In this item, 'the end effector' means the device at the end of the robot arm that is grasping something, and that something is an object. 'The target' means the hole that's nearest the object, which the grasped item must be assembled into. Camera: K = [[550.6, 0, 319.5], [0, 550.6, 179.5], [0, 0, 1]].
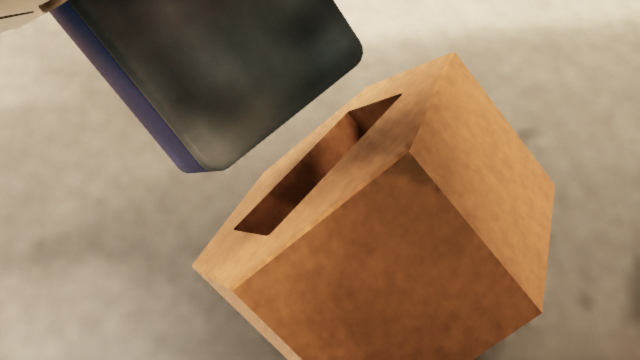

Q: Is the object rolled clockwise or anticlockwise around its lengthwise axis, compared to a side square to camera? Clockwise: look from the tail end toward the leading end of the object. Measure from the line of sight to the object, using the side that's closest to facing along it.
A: anticlockwise

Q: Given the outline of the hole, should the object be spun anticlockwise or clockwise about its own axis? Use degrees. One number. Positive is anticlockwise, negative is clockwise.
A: -1

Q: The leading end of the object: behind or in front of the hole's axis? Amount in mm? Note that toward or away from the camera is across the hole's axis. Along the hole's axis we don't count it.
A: in front, 3.7 mm

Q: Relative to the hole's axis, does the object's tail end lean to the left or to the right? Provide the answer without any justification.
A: right

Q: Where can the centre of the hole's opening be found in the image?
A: (314, 164)

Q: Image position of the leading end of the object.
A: (275, 120)

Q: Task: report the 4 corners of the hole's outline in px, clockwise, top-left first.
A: (348, 111), (403, 92), (268, 236), (232, 229)

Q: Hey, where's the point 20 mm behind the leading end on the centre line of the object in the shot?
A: (228, 55)

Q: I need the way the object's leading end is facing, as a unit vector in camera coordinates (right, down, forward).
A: [0.56, 0.79, 0.26]

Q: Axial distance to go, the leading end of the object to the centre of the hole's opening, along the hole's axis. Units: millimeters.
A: 16.6 mm

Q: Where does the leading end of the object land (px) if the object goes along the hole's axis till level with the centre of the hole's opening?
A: (316, 166)

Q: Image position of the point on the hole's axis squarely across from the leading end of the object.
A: (273, 118)
